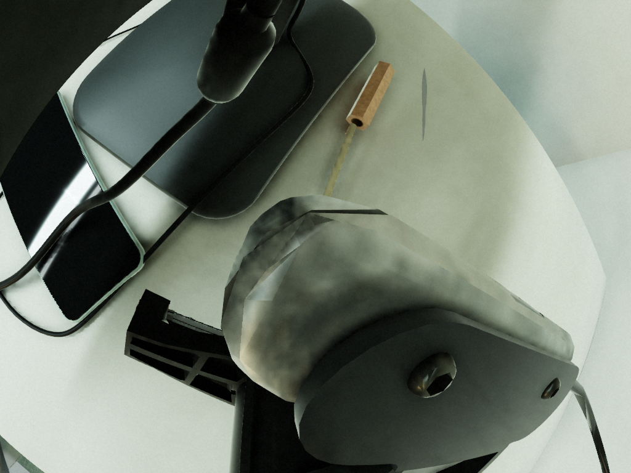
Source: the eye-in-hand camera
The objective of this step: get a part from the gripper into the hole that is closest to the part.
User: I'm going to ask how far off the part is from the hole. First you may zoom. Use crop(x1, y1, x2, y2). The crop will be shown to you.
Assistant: crop(320, 70, 420, 170)
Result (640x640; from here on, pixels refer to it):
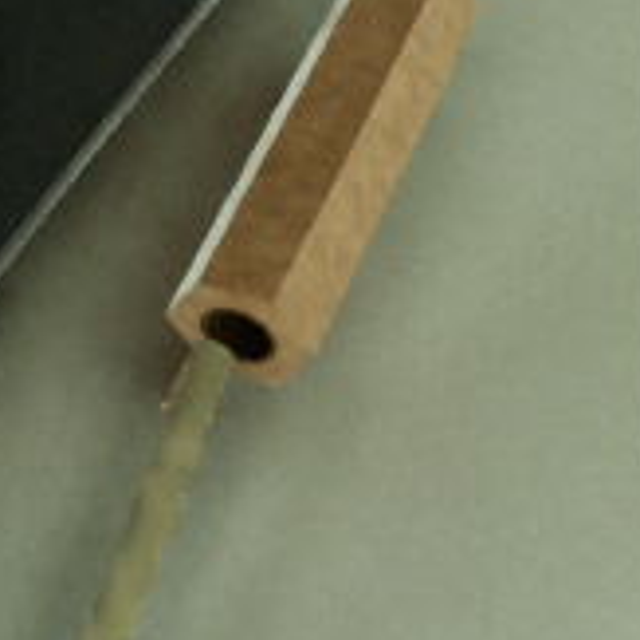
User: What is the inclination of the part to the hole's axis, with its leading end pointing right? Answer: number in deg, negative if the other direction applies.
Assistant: -5
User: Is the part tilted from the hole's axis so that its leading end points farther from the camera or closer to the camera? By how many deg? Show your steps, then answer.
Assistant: Leading end at (214, 351)
30 mm back along its center line: (123, 592)
If it were straight, that would be at (102, 572)
The difference has a component of 10.7 px farther from the camera
At about 4.43 px/mm, that's 10.7 / 4.43 = 2.4 mm
Its rear end leans asin(2.4 / 30) = 5° that way, so its leading end points closer to the camera
Final answer: 5° closer
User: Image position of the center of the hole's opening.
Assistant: (238, 336)
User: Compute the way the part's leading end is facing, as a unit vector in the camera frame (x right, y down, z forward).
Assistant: [0.35, -0.93, 0.11]
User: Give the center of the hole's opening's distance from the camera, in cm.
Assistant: 20.5 cm
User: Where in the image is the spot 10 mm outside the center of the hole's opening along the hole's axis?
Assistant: (203, 404)
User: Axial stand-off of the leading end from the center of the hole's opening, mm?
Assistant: 2.7 mm
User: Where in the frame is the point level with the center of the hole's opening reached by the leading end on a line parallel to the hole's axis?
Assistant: (223, 333)
